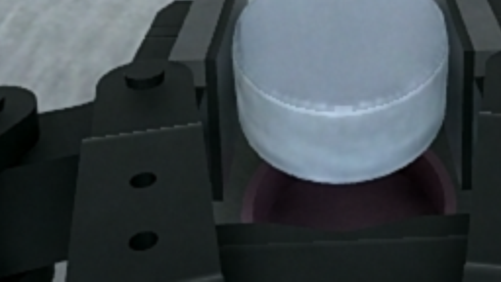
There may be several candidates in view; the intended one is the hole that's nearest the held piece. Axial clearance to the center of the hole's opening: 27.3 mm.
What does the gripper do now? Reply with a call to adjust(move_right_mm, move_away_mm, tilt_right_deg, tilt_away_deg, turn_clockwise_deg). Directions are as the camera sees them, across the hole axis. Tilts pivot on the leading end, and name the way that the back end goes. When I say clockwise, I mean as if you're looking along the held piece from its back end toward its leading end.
adjust(0.1, 2.6, -2, 1, 0)
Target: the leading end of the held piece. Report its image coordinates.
[342, 103]
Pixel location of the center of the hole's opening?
[349, 202]
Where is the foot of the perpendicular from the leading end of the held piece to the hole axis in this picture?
[342, 92]
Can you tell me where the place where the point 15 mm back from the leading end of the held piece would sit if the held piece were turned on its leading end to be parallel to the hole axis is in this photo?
[338, 34]
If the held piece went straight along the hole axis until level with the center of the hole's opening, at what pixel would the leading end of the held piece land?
[349, 213]
